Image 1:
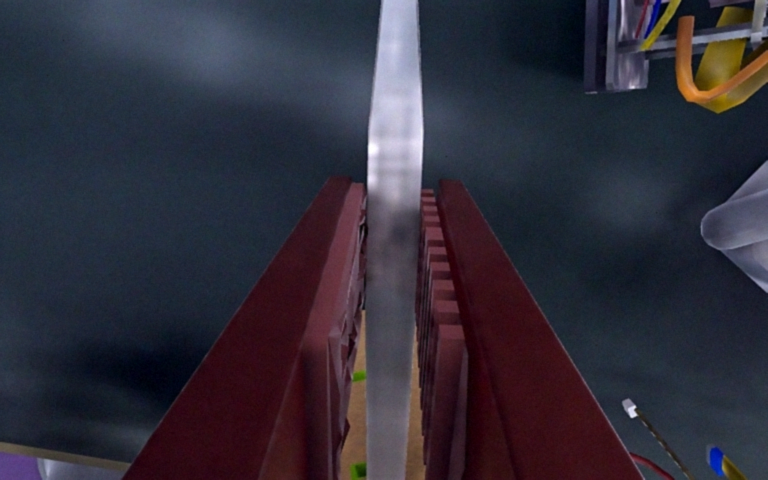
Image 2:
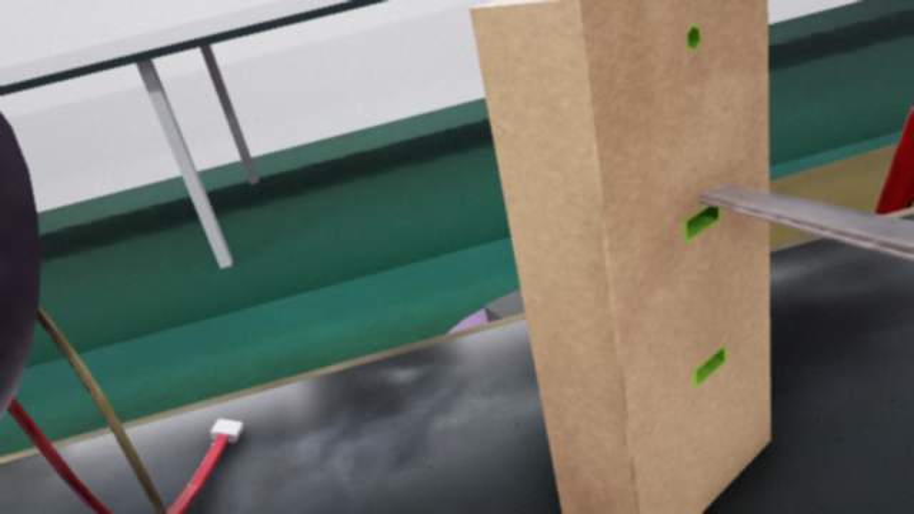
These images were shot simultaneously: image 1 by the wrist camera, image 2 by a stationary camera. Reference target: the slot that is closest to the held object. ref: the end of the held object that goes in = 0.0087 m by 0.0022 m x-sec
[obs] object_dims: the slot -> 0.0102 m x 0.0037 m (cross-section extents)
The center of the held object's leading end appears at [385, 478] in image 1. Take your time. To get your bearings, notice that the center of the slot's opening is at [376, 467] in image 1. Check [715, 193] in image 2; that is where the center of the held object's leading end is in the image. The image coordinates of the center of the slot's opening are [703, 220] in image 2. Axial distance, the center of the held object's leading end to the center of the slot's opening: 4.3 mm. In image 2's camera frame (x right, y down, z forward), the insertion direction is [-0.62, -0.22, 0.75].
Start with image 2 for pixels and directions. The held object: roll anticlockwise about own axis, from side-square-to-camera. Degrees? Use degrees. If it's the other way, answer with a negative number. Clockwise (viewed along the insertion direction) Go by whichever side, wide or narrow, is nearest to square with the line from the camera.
20
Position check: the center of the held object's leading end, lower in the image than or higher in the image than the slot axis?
higher
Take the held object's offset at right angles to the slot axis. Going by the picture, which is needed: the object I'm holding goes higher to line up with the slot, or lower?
lower
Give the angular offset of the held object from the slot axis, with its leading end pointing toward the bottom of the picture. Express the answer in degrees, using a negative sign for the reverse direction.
-4
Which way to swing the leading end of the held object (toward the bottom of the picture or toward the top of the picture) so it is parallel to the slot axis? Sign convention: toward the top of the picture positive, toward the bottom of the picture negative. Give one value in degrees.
-4
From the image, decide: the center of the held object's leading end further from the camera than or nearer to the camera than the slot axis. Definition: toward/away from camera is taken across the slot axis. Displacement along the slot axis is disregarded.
nearer
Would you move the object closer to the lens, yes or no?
No
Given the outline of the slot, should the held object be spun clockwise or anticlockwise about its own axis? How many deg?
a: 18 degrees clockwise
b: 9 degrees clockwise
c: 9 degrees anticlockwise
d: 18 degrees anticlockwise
c
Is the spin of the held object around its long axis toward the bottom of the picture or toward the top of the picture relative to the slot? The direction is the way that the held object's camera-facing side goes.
up
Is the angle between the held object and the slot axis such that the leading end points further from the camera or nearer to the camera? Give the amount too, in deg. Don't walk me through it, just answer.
further, 10 degrees
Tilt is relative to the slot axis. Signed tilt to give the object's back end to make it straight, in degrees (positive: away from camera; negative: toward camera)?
+10°
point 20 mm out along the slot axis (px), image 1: [361, 403]
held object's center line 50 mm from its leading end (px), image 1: [393, 279]
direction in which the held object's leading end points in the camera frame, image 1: [-0.03, 0.91, 0.41]
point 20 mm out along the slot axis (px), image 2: [810, 241]
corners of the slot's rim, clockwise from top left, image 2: [686, 221], [717, 201], [718, 218], [687, 239]
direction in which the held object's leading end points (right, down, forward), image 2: [-0.47, -0.27, 0.84]
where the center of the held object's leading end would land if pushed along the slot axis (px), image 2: [694, 189]
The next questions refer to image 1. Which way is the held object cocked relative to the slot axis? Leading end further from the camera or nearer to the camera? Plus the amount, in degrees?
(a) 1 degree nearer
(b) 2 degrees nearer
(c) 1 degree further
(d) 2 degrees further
d
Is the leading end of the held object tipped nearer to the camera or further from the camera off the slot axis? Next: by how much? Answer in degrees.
further, 2 degrees
